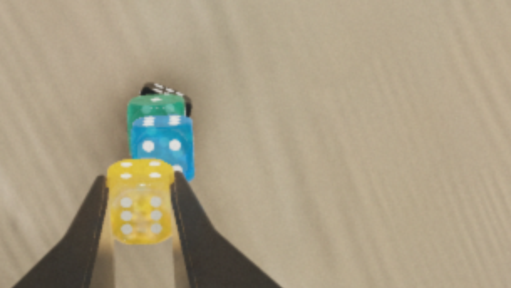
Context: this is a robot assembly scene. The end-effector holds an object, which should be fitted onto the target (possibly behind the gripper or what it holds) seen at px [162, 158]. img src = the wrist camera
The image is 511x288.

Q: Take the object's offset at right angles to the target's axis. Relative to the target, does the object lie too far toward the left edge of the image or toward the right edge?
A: It lies too far toward the left edge.
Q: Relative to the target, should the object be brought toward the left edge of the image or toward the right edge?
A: It should be brought toward the right edge.
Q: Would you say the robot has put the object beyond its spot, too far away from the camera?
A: Yes
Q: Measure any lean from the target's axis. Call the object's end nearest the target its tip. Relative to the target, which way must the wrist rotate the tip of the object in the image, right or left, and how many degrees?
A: Right, 5 degrees
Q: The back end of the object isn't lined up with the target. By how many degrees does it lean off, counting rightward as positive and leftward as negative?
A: +5°
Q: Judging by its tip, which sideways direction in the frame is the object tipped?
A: Left
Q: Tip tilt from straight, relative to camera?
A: 6° toward the camera.
